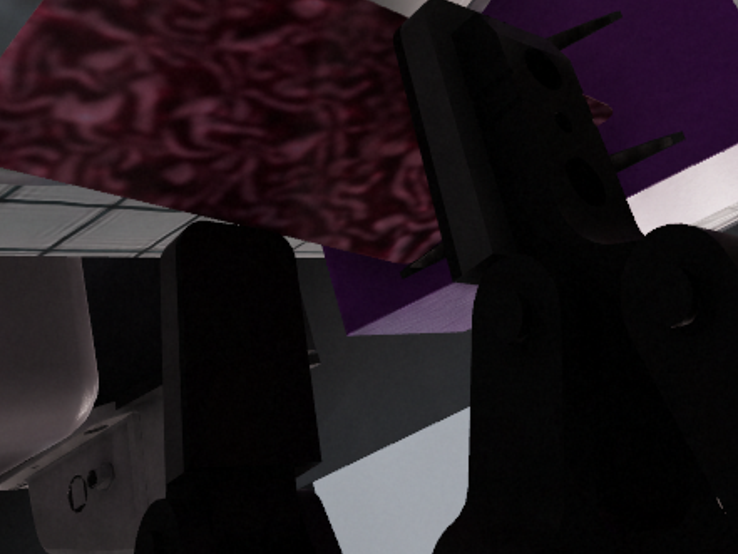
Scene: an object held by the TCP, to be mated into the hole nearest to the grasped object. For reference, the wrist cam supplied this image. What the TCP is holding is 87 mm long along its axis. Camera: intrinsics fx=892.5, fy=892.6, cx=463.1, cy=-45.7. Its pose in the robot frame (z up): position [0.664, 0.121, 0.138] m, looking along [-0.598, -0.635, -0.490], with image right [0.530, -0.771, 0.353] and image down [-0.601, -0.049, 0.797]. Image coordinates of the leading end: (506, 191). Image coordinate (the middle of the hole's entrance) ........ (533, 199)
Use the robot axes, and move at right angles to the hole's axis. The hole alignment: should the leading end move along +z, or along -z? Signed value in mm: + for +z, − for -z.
0.2
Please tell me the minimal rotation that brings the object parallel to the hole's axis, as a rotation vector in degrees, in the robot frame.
[15, -9, -19]
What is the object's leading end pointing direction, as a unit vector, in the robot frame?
[-0.17, -0.94, 0.30]
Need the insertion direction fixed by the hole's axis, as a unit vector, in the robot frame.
[-0.50, -0.86, 0.00]
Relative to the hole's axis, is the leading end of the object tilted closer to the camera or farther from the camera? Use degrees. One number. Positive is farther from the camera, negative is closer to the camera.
-26
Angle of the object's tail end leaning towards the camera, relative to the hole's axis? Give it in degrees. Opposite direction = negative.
-26
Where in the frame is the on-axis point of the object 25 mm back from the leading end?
(399, 154)
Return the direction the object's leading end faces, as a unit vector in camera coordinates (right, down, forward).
[0.74, 0.39, 0.55]
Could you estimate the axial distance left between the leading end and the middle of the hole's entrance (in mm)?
13.7
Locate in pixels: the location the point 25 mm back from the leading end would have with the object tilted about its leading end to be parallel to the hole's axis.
(450, 172)
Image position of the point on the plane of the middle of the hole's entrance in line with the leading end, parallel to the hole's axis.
(532, 199)
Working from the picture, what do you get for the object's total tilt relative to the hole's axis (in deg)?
26
